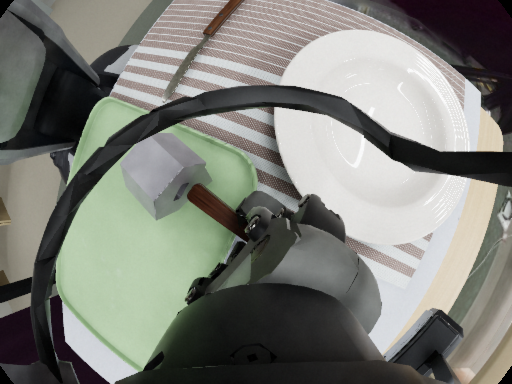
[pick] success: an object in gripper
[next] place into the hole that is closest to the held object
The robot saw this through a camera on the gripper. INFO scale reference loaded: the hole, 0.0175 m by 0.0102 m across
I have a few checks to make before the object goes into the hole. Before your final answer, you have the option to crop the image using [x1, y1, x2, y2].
[150, 140, 250, 240]
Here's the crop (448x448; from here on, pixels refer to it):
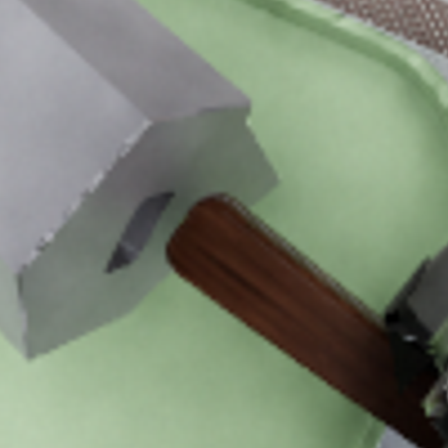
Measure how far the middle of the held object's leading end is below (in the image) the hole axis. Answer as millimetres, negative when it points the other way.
-7
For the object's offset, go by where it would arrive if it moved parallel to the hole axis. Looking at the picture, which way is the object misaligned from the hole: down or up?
Up
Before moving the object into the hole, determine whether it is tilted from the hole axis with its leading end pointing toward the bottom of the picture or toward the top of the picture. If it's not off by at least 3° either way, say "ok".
down
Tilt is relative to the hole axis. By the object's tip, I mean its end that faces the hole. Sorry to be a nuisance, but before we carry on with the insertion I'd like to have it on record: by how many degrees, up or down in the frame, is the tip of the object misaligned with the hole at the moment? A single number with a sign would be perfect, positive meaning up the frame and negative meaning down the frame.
-4.7°
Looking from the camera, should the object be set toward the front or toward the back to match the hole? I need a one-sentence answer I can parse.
It should be set toward the front.
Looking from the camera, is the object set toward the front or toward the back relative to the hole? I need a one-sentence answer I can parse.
It is set toward the back.
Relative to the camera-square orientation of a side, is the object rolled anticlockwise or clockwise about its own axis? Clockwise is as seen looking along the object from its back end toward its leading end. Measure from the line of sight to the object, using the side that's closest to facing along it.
anticlockwise
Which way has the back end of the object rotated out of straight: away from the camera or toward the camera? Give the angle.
Away from the camera, 12.3°
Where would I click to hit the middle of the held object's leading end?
(185, 219)
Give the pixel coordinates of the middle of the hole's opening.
(138, 232)
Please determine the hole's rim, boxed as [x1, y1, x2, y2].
[104, 191, 173, 272]
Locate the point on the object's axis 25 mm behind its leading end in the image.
(295, 304)
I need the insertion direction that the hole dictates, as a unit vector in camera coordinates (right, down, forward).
[-0.76, -0.64, 0.11]
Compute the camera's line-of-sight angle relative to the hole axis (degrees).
68.7°
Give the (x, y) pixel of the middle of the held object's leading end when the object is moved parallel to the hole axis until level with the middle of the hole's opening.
(172, 207)
